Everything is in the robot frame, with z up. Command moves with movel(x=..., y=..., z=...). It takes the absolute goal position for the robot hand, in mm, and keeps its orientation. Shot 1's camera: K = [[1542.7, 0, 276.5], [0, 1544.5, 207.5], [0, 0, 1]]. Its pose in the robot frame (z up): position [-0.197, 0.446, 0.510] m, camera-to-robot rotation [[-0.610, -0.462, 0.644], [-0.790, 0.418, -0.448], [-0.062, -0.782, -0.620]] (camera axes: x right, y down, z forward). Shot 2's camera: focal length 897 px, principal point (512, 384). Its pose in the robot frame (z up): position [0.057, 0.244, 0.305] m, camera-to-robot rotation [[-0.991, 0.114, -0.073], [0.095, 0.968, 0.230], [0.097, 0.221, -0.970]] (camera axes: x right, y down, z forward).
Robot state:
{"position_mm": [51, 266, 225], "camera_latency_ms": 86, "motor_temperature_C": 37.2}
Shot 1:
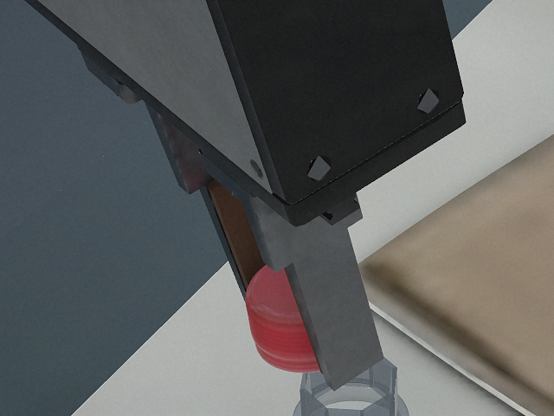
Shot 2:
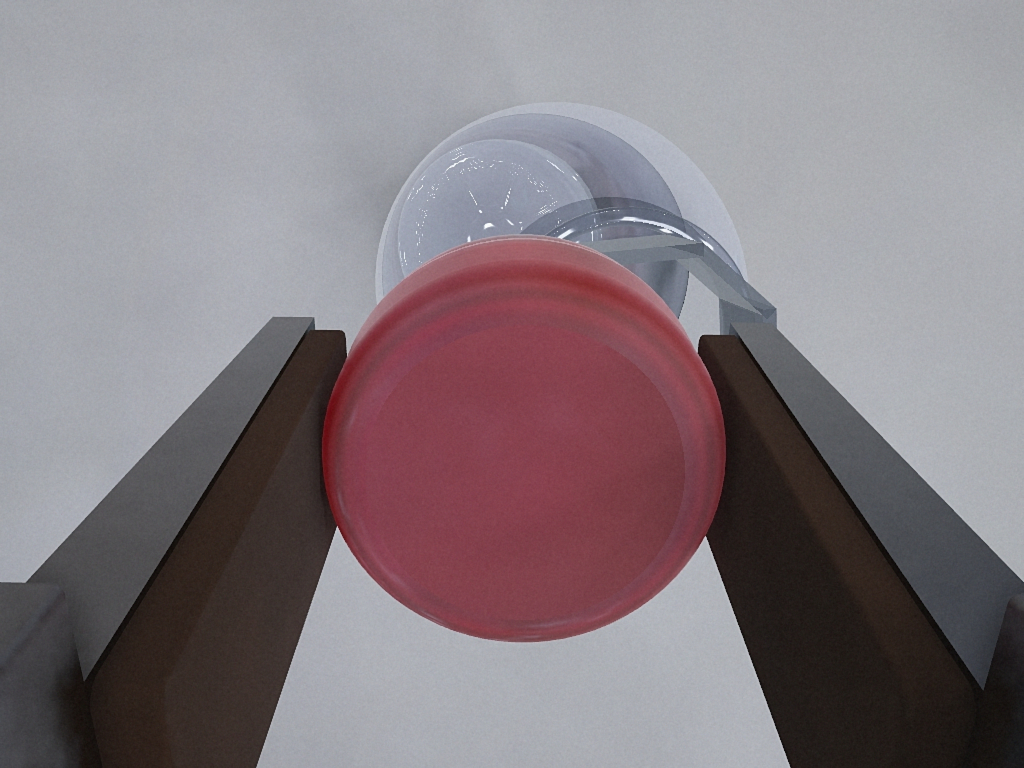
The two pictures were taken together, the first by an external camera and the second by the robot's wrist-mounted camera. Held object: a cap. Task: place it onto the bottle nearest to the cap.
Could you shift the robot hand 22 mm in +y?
movel(x=51, y=288, z=225)
